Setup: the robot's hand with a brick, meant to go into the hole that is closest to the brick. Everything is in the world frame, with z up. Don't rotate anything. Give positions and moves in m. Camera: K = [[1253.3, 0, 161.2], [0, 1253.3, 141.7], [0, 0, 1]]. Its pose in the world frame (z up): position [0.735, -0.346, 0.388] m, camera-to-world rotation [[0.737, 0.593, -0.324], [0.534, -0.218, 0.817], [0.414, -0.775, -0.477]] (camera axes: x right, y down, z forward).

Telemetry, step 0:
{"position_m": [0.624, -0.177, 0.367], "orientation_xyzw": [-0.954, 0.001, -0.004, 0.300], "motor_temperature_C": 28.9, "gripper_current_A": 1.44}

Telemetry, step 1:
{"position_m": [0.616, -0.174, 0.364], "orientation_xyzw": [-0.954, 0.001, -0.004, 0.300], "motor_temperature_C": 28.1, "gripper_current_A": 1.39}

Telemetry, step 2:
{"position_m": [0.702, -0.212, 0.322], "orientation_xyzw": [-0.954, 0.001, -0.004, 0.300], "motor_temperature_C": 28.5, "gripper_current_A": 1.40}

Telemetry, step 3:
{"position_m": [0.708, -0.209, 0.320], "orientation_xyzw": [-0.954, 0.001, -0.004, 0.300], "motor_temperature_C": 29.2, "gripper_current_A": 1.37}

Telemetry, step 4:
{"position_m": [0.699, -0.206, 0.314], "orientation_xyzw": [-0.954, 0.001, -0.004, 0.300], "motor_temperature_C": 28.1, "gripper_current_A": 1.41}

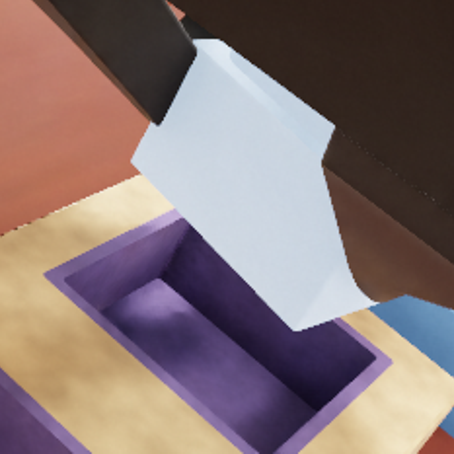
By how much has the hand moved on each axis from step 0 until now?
[0.075, -0.029, -0.053]
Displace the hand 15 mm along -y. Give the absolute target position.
[0.699, -0.221, 0.314]
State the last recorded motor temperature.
28.1 C
